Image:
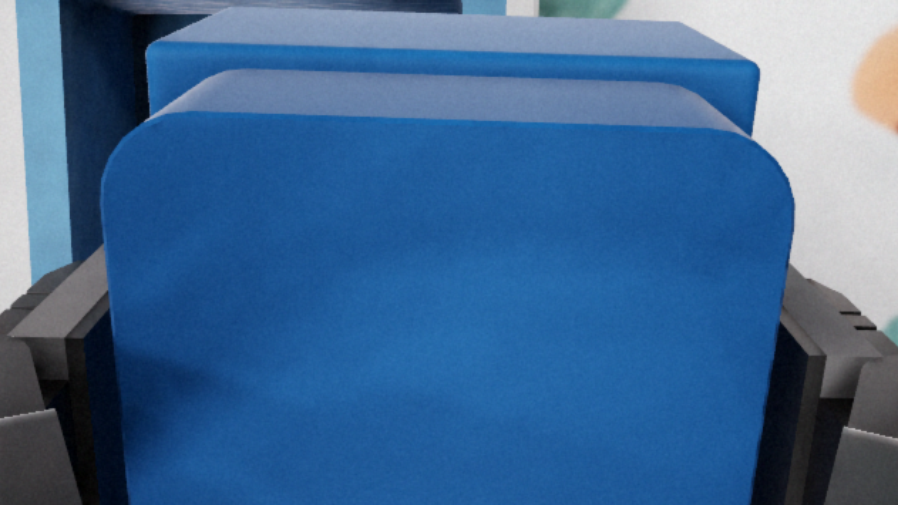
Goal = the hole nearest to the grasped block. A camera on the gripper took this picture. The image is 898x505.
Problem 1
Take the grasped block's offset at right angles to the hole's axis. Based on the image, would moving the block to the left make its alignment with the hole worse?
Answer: No
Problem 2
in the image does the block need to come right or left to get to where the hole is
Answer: left
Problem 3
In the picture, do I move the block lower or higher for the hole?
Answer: Move it higher in the picture.
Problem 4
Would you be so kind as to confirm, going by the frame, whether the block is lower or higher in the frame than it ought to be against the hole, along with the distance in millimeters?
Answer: Lower, 3.8 mm
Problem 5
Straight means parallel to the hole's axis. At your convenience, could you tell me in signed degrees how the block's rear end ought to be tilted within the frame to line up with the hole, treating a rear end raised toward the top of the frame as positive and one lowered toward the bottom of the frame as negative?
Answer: +11°
